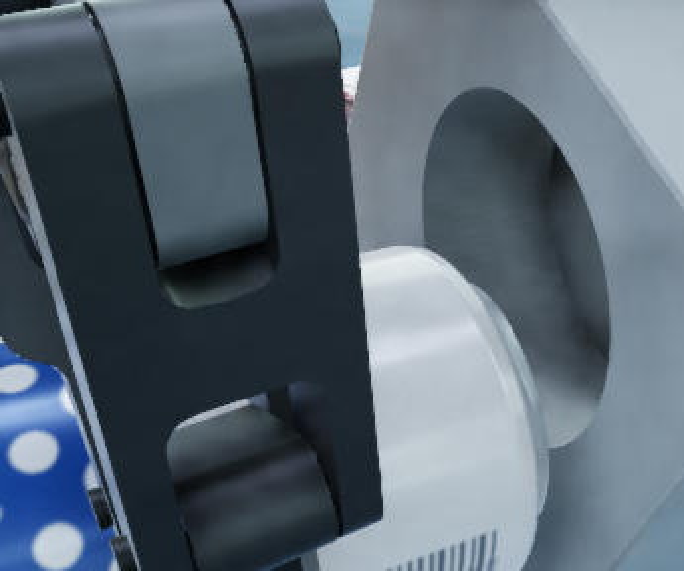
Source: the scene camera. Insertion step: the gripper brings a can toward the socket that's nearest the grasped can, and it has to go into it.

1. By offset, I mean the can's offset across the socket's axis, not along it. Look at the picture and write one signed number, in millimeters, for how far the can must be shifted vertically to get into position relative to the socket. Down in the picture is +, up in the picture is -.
-23.0 mm
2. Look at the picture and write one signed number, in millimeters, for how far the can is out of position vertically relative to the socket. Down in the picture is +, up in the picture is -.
+23.0 mm
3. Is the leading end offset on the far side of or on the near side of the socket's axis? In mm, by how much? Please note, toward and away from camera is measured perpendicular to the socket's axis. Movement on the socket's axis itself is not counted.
far side, 7.4 mm
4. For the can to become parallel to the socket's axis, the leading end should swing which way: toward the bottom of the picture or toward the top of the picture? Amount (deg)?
0 degrees
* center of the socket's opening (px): [503, 271]
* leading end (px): [480, 405]
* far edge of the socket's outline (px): [435, 298]
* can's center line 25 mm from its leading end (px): [356, 442]
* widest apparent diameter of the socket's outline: 366 px
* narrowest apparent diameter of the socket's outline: 171 px
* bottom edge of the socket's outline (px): [551, 447]
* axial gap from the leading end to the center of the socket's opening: 8.4 mm
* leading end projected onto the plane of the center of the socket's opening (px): [518, 393]
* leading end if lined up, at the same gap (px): [464, 280]
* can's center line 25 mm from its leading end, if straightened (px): [356, 442]
